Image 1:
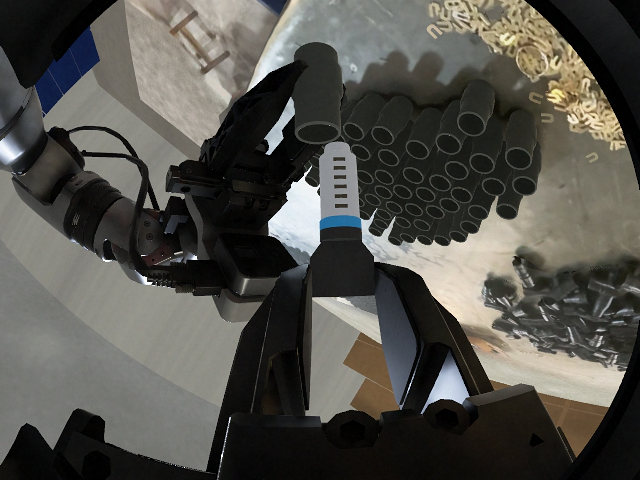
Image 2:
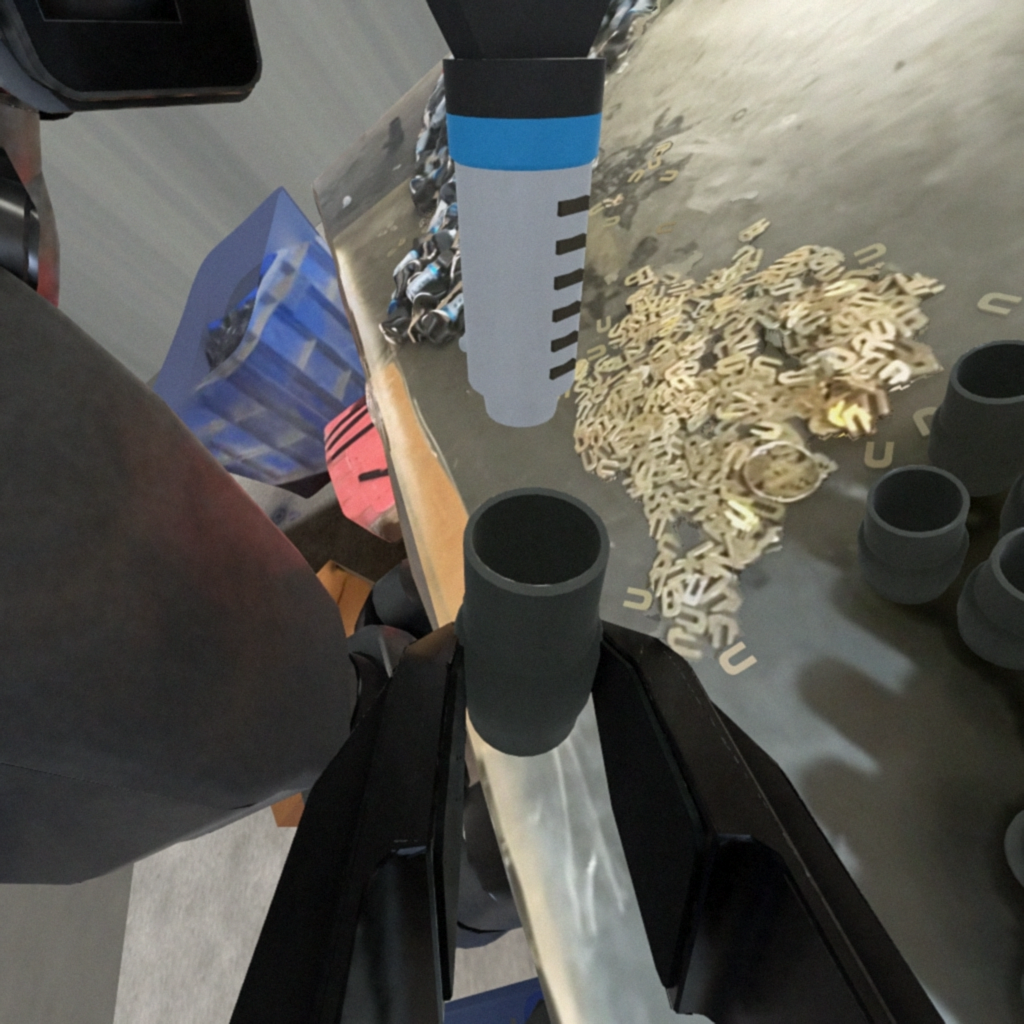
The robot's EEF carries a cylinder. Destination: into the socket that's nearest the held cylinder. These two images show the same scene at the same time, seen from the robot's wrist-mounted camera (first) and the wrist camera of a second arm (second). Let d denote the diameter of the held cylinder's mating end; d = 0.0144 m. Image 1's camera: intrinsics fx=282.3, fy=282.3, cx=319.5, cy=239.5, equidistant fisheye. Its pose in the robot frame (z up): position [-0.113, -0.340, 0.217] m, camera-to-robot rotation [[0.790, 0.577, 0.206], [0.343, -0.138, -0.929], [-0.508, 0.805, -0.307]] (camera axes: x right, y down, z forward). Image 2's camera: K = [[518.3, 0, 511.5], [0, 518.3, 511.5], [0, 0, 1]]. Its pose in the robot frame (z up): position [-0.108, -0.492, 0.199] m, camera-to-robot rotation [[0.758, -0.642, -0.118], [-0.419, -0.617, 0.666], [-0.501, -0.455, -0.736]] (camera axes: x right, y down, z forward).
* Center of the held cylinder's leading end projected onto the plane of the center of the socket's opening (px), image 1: (335, 121)
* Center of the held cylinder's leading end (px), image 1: (337, 147)
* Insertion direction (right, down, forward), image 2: [-0.02, 0.74, 0.67]
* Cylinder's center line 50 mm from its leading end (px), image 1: (342, 274)
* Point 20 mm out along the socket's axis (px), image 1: (319, 175)

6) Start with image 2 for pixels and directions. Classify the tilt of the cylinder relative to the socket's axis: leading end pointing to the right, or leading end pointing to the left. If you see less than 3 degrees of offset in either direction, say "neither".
neither
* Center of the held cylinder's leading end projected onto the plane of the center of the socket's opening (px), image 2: (518, 476)
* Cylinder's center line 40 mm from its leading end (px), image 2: (524, 29)
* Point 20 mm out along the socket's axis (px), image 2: (545, 410)
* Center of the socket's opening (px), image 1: (317, 134)
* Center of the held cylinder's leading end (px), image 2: (521, 408)
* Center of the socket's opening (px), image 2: (537, 533)

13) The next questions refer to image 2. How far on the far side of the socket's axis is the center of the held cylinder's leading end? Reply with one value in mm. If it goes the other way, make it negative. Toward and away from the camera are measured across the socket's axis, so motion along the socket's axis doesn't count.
12.8

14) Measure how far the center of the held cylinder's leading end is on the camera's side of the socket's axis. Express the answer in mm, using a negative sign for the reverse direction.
-12.8
